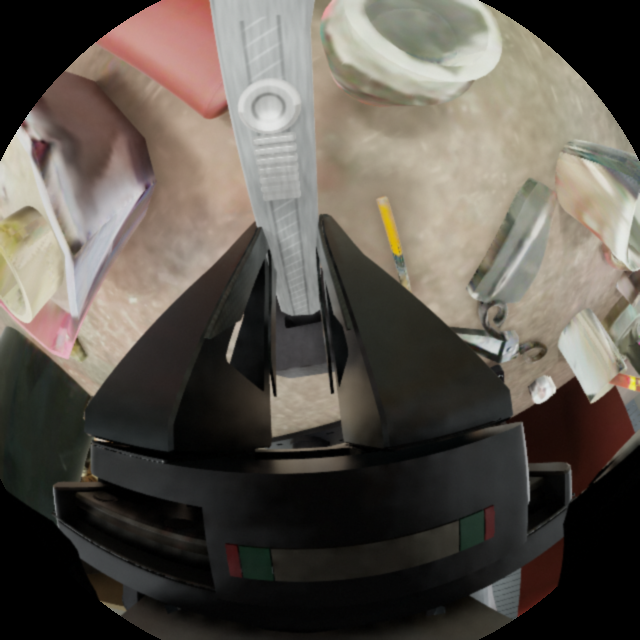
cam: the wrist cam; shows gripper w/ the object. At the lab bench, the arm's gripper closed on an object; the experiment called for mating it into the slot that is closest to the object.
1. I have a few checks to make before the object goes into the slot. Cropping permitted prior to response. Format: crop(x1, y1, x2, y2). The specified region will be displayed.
crop(180, 200, 340, 360)
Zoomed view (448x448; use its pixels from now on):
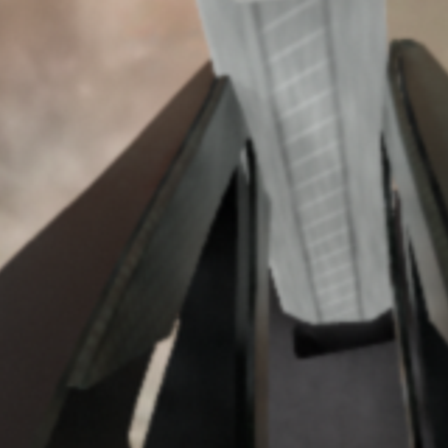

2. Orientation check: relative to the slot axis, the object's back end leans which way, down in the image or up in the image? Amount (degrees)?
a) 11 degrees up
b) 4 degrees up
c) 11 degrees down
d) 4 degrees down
a

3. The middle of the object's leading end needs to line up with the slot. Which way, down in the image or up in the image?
down

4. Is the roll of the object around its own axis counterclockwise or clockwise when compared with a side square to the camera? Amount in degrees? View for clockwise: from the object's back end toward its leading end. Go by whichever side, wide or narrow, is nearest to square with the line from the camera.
clockwise, 6 degrees
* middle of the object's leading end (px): (341, 310)
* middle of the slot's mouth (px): (346, 331)
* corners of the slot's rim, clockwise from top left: (292, 324), (399, 301), (405, 338), (294, 360)
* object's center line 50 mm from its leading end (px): (311, 113)
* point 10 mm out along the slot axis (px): (330, 314)
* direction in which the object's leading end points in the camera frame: [0.02, 0.49, 0.87]
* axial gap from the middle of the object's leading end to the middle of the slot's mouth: 3.3 mm
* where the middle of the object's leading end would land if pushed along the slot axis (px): (346, 316)
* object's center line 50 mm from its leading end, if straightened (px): (222, 179)
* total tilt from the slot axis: 17 degrees
